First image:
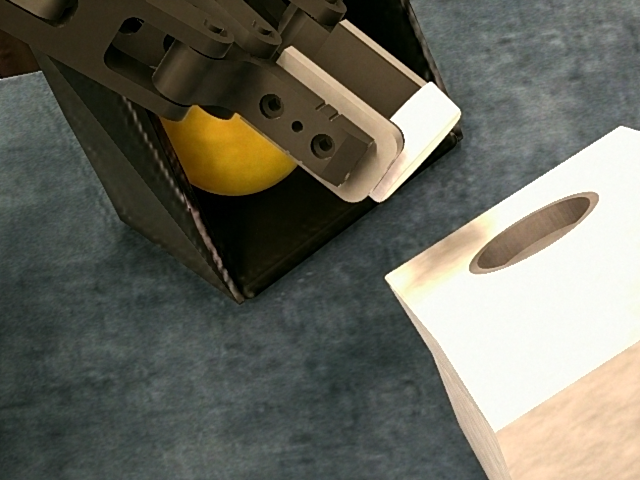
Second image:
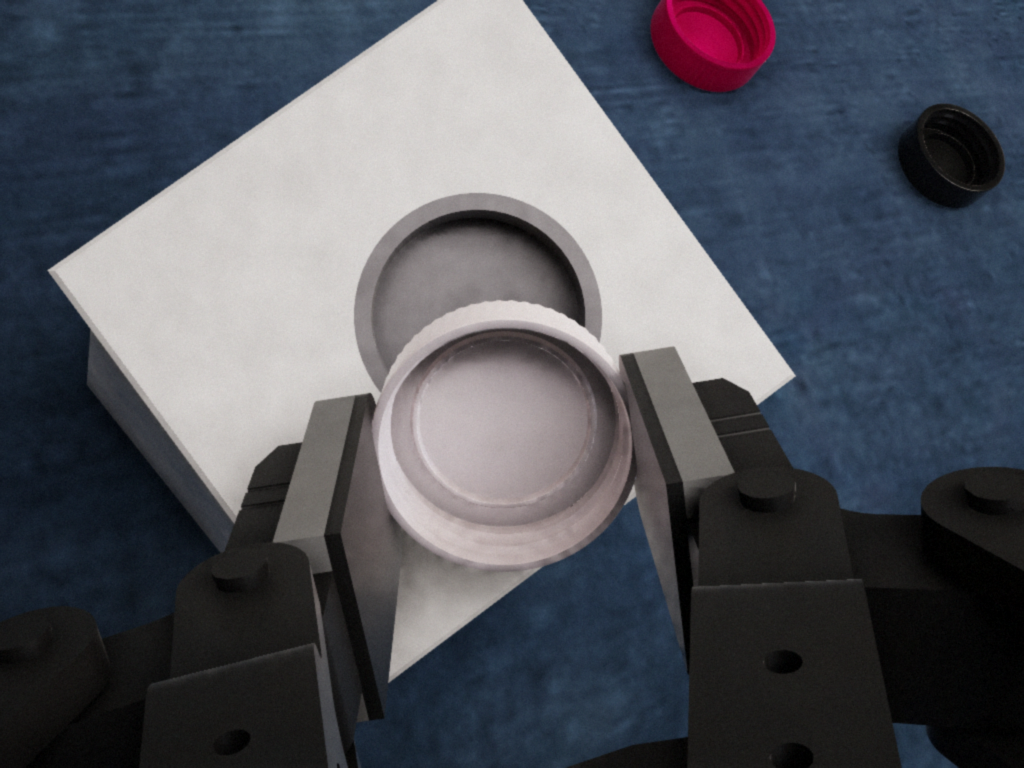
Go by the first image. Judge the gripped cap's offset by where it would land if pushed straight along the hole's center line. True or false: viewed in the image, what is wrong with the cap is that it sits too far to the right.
False

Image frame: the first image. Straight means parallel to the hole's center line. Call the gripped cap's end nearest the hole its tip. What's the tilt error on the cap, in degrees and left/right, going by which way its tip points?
16° right

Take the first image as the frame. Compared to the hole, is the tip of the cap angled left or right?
Right.

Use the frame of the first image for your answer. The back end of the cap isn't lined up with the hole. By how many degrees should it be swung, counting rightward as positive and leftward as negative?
+16°

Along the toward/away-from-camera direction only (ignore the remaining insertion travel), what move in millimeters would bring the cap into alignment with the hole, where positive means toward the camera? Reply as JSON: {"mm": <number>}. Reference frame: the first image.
{"mm": 7}

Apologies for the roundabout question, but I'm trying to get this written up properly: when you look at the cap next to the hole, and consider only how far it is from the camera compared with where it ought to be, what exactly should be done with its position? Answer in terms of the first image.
Move it closer to the camera

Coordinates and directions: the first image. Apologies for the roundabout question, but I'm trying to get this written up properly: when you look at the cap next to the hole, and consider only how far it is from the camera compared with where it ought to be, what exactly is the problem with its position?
It's too far from the camera

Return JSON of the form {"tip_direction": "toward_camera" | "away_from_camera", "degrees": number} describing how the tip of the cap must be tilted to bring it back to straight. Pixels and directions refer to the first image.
{"tip_direction": "away_from_camera", "degrees": 13}
